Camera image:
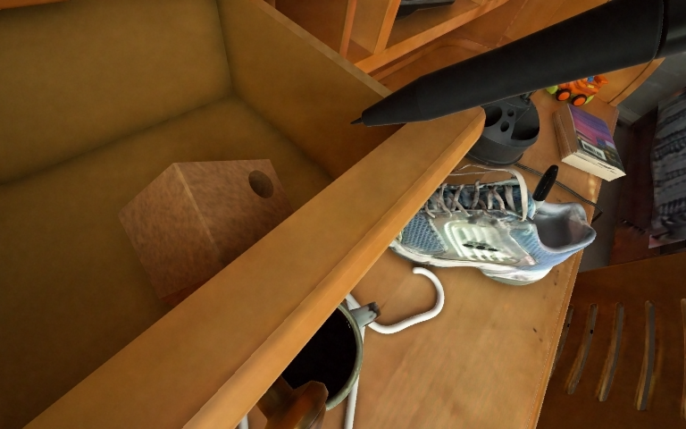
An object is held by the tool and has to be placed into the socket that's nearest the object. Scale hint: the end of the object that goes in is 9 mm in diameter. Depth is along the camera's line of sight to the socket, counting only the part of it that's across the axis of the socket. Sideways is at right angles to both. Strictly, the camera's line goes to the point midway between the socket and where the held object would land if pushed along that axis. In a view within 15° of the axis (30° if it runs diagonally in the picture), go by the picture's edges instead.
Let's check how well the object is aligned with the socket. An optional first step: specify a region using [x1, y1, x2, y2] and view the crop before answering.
[170, 0, 460, 290]
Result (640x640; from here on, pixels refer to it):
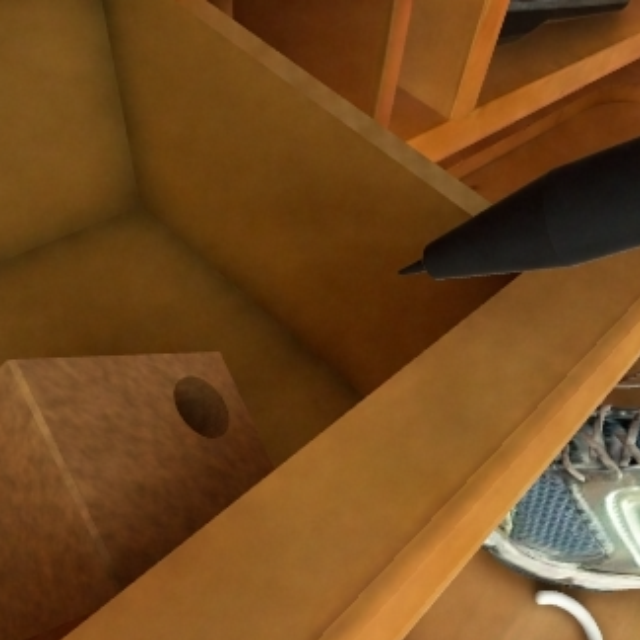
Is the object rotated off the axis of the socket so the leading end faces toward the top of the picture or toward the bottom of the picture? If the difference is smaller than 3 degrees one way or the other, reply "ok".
Up
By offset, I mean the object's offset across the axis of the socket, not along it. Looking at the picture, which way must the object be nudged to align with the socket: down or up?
Down
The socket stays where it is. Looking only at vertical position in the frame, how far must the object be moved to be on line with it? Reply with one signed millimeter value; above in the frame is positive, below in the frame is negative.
-1 mm
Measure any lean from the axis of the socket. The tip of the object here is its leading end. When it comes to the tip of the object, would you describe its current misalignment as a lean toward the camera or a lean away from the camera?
Away
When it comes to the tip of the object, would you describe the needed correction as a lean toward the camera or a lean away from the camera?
Toward
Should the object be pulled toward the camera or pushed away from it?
pulled
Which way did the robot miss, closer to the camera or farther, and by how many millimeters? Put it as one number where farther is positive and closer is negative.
+3 mm
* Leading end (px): (399, 273)
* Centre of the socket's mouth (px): (202, 407)
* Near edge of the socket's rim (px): (183, 419)
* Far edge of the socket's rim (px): (220, 395)
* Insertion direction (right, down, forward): [-0.81, 0.36, 0.46]
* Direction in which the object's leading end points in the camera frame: [-0.75, 0.03, 0.66]
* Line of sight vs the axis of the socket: 50 degrees
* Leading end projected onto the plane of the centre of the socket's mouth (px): (211, 392)
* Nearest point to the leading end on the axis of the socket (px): (396, 286)
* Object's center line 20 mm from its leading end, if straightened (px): (560, 171)
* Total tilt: 23 degrees
